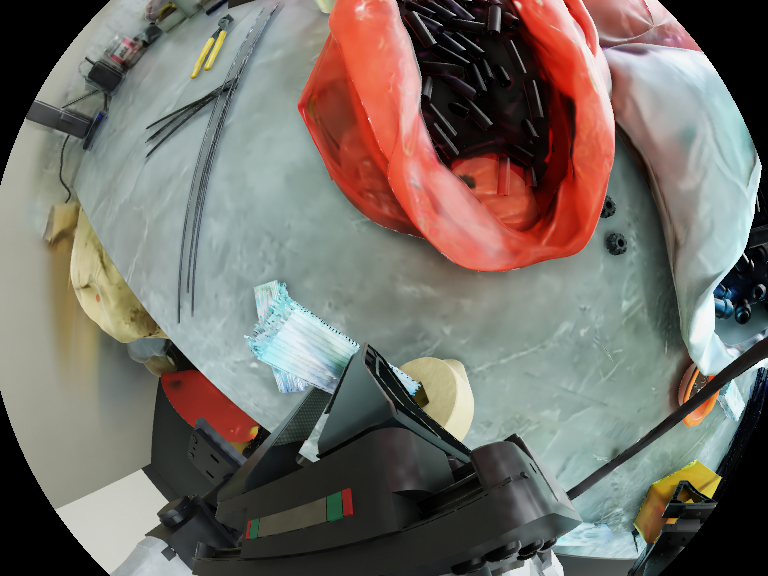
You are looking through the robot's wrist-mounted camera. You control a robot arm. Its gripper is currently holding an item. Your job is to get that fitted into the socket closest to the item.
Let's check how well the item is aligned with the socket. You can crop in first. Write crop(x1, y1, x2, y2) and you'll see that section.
crop(270, 310, 460, 500)
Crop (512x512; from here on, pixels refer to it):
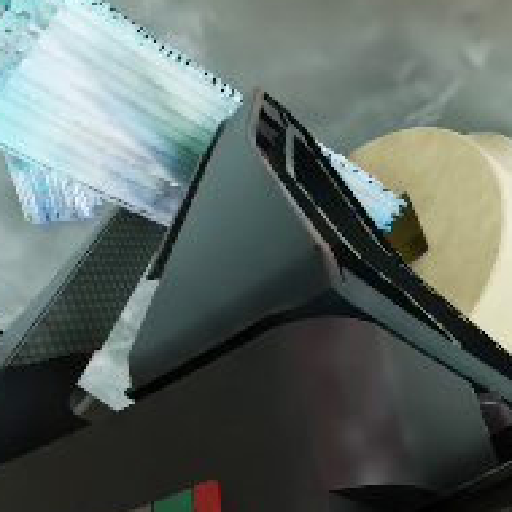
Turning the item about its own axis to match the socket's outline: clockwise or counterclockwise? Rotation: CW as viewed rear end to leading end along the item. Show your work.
Across its leading end, its midline runs from (324, 274) to (388, 188)
Matched to the socket, that would run from (314, 261) to (399, 200)
So it's rolled about 21° counterclockwise
So: Clockwise
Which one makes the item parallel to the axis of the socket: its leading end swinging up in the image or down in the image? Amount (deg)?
6° down
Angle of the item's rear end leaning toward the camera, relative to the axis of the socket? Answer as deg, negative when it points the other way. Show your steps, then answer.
If it were straight, the item would be seen about 48° from end-on
It's seen about 35° from end-on
Its rear end leans 48 - 35 = 13° toward the camera, so its leading end points away from the camera
So: 13
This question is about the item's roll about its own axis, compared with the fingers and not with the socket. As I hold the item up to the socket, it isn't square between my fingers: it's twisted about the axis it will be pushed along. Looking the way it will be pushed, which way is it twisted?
Counterclockwise
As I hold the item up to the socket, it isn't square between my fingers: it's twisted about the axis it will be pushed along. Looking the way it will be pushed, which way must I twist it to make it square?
Clockwise
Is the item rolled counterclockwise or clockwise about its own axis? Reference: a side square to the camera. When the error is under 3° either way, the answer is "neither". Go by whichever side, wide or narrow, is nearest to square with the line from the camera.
Clockwise
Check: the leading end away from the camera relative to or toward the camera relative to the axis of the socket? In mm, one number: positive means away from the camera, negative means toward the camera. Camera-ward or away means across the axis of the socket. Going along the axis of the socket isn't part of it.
4.3
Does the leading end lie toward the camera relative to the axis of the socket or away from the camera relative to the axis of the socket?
Away
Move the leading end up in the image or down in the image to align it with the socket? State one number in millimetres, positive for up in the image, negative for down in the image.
-1.9
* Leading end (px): (356, 232)
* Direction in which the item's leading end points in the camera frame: [0.57, 0.54, 0.62]
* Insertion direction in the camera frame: [0.64, 0.66, 0.40]
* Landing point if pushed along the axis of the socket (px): (365, 238)
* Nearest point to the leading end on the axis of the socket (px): (361, 246)
